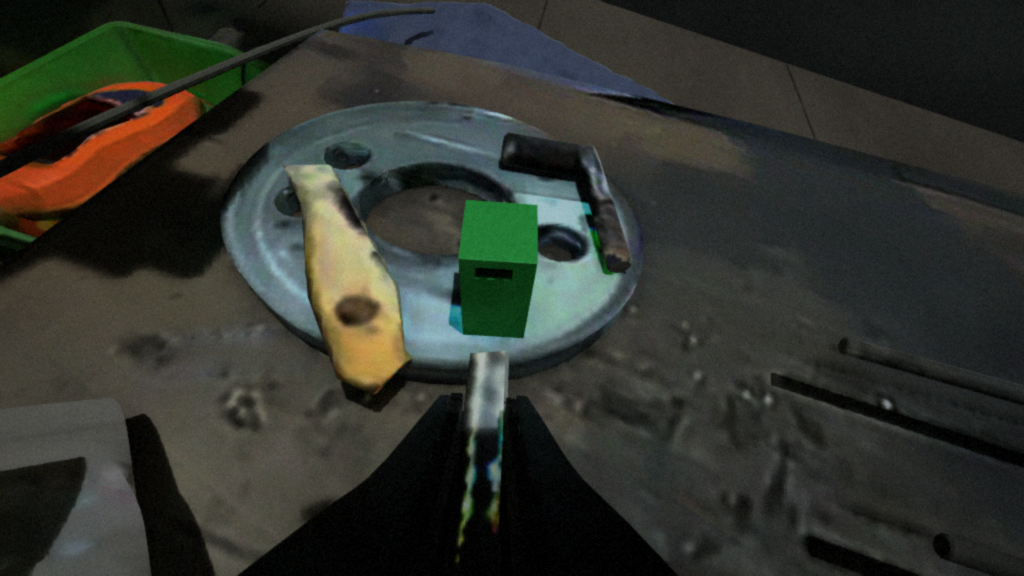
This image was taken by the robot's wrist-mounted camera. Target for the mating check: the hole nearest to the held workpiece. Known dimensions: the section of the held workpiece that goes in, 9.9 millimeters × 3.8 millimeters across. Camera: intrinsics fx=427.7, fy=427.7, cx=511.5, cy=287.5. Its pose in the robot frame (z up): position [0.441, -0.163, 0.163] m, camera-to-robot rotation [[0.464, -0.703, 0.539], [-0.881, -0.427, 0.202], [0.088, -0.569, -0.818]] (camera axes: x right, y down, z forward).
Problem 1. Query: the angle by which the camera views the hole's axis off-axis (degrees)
53 deg

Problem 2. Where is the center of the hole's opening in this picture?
x=493, y=274

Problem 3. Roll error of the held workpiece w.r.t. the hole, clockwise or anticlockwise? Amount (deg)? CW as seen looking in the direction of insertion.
anticlockwise, 20 deg

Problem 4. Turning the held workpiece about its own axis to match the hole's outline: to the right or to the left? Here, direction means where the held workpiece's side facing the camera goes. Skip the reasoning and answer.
right

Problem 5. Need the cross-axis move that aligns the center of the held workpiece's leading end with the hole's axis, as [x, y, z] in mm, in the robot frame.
[-0.2, 0.4, -6.3]

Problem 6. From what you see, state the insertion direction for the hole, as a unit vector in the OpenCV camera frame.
[0.03, -0.82, 0.57]

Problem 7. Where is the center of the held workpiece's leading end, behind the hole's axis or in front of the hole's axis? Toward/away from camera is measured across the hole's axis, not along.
in front

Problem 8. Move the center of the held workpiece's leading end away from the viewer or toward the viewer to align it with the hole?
away

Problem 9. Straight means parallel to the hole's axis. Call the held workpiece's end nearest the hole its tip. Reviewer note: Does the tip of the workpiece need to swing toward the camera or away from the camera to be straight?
The tip needs to swing 6° away from the camera.

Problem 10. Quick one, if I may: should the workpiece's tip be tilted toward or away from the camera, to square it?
Away

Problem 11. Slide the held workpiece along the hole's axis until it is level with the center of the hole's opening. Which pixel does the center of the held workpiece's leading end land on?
x=495, y=261

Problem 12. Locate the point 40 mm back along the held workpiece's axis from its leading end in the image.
x=476, y=532

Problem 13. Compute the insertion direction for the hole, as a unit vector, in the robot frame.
[0.90, 0.44, 0.00]

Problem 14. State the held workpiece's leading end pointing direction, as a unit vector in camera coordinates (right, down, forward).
[0.04, -0.87, 0.49]

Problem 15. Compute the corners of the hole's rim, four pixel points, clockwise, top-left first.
x=474, y=267, x=513, y=270, x=511, y=281, x=474, y=278

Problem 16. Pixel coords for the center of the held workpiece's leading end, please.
x=489, y=354

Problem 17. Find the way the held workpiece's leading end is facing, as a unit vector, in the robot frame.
[0.90, 0.43, 0.10]
